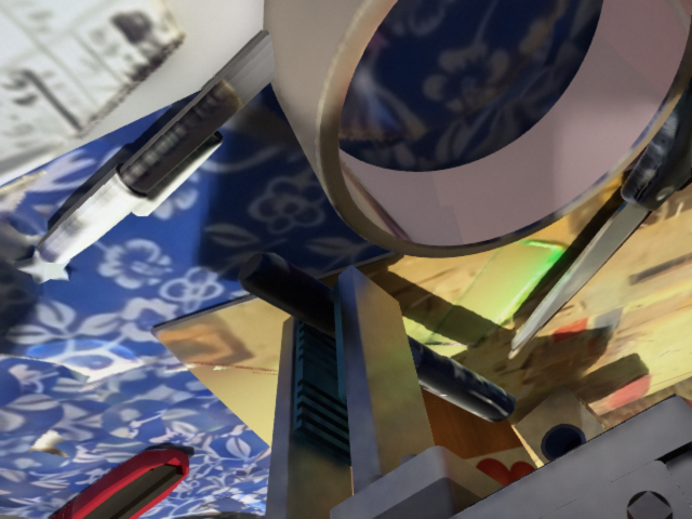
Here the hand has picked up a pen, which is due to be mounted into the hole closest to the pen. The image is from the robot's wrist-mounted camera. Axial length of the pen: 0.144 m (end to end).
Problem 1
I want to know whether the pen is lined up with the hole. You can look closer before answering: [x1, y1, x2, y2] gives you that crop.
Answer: [400, 319, 600, 519]
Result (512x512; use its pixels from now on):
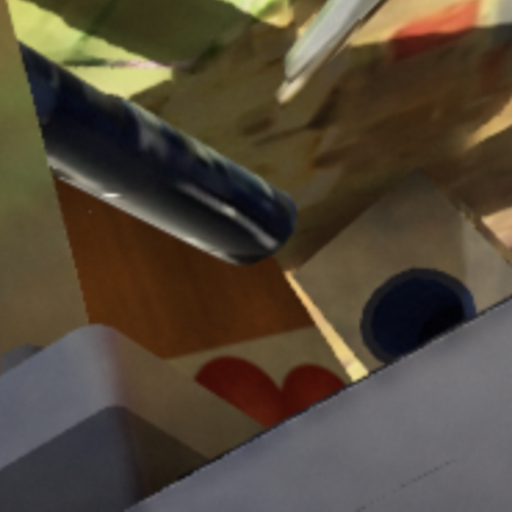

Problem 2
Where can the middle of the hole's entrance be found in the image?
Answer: [416, 318]

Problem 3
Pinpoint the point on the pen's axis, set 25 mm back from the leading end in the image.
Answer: [184, 185]

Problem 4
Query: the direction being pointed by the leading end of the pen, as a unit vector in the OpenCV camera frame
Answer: [0.67, 0.45, 0.59]

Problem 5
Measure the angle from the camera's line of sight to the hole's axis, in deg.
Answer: 19

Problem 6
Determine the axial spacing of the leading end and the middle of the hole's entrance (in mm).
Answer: 78.7

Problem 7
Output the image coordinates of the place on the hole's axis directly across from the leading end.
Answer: [274, 236]

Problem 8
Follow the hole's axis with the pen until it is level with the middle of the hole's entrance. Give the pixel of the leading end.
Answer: [405, 312]

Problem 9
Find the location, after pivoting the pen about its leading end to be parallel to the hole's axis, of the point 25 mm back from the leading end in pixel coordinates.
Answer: [200, 194]

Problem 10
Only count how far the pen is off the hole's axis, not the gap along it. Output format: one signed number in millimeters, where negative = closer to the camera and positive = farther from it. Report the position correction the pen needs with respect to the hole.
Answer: -2.6

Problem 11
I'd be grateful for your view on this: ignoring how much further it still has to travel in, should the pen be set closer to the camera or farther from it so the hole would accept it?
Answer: closer

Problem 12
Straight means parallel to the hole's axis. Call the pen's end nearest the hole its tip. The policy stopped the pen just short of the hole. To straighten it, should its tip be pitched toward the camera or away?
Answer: Its tip should be pitched away from the camera.
